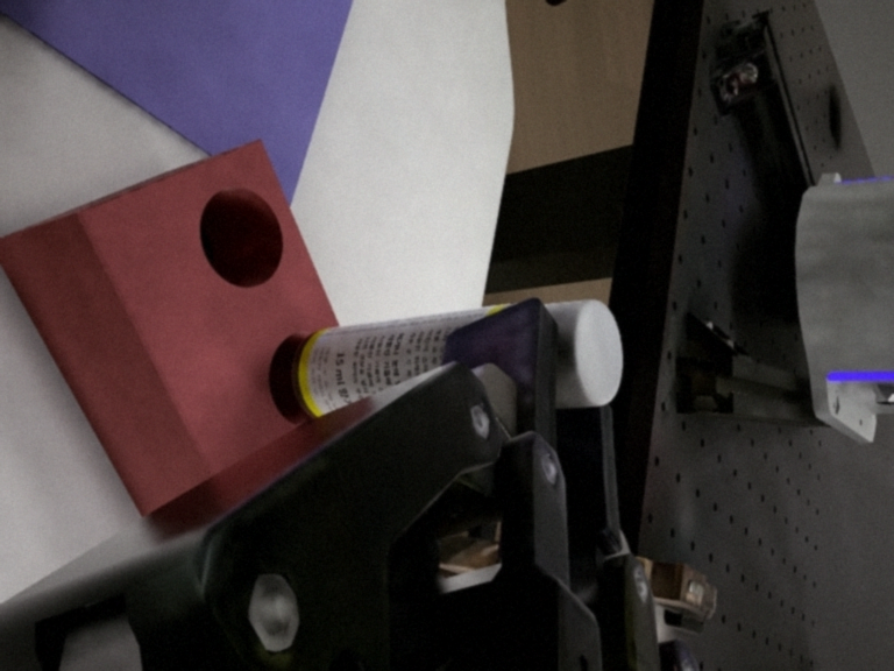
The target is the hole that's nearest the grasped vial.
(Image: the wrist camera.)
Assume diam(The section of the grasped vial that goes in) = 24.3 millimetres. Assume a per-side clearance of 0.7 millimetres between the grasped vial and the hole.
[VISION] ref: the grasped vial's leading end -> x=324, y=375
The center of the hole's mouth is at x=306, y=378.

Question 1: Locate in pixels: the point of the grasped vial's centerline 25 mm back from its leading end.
x=398, y=370

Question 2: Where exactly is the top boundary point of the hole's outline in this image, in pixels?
x=303, y=331

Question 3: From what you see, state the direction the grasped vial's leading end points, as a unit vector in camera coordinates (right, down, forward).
[-0.79, 0.08, 0.60]

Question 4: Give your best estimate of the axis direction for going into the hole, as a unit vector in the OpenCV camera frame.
[-0.79, 0.08, 0.61]

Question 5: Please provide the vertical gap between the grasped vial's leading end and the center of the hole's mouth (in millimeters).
12.0

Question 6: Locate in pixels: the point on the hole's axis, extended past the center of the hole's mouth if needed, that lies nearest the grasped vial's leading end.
x=338, y=376

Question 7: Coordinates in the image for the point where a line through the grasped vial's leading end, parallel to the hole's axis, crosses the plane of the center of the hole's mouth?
x=292, y=377

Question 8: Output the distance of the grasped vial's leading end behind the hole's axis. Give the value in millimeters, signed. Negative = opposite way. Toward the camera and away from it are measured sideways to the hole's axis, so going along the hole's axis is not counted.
-4.9

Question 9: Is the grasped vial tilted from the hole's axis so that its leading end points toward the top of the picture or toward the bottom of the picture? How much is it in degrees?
0.4 degrees down

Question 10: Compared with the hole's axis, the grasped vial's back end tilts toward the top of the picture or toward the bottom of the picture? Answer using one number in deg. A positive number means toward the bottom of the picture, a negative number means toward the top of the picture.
-0.4
